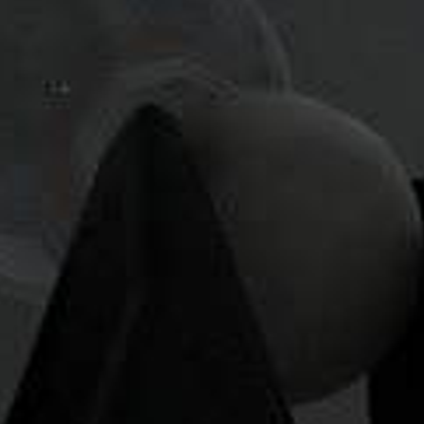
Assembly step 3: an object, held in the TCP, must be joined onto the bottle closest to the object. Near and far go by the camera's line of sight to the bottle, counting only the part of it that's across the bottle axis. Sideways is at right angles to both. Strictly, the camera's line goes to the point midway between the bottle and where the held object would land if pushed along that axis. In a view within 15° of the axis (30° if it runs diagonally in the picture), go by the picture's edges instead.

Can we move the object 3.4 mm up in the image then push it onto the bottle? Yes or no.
Yes. It's already straight, so go ahead.
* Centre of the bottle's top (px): (180, 152)
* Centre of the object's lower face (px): (254, 230)
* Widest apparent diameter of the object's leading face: 292 px
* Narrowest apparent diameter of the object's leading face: 261 px
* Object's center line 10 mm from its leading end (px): (287, 253)
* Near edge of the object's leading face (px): (136, 163)
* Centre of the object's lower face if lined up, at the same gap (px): (270, 199)
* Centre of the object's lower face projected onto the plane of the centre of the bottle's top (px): (166, 176)
